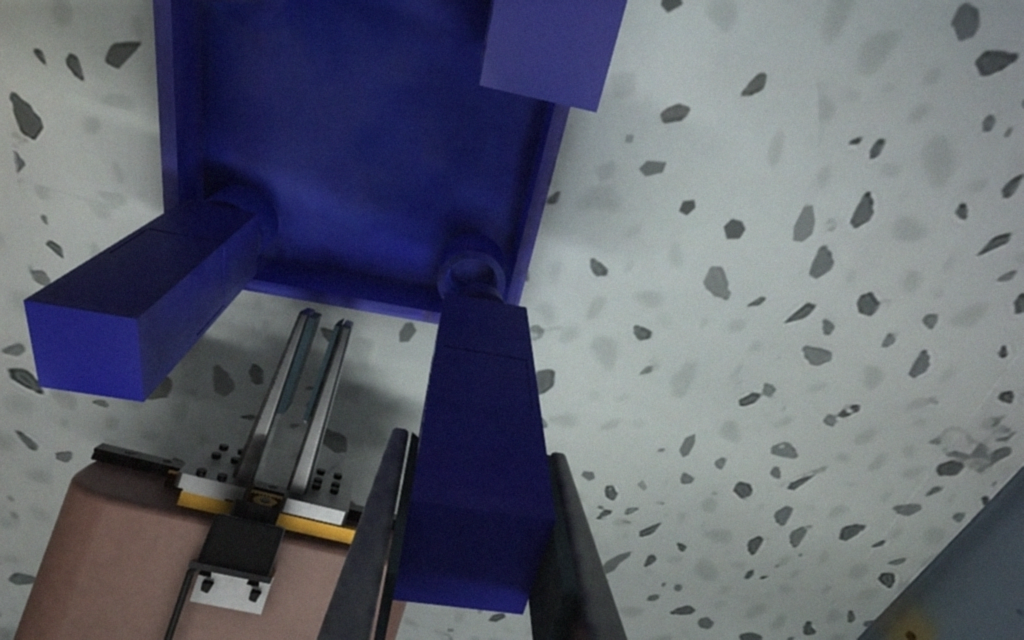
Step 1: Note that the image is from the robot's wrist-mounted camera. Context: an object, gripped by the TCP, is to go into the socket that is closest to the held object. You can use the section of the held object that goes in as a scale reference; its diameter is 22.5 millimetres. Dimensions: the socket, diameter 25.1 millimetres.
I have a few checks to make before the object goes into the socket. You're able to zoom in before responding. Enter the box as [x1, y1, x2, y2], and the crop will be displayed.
[310, 180, 630, 500]
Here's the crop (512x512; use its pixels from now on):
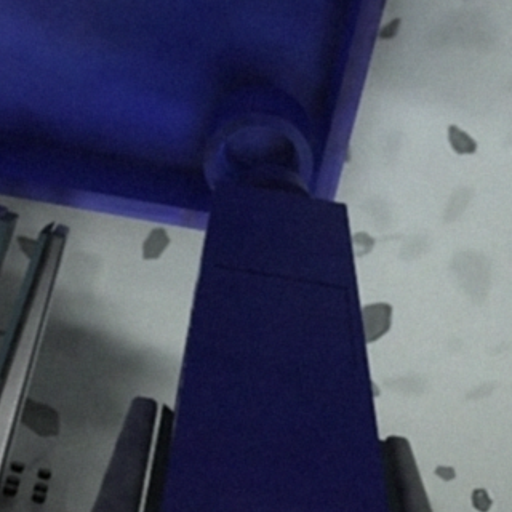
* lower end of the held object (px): (269, 200)
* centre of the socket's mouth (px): (258, 165)
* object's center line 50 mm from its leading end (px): (266, 306)
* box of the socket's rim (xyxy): [216, 126, 300, 202]
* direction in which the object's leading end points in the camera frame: [-0.04, -0.46, 0.89]
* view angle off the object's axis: 26 degrees
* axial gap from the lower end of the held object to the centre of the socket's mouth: 41 mm
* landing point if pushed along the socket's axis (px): (270, 138)
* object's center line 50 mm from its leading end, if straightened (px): (267, 309)
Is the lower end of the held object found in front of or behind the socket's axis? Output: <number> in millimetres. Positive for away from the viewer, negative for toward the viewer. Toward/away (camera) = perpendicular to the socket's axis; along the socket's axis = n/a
-9
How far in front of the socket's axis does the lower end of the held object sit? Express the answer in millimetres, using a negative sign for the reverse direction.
9
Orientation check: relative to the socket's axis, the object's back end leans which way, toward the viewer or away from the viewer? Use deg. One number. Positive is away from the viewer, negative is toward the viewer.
-1
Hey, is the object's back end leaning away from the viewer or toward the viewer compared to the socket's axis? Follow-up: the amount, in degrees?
toward, 1 degree
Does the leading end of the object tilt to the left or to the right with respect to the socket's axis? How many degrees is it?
0 degrees
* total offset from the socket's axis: 9 mm
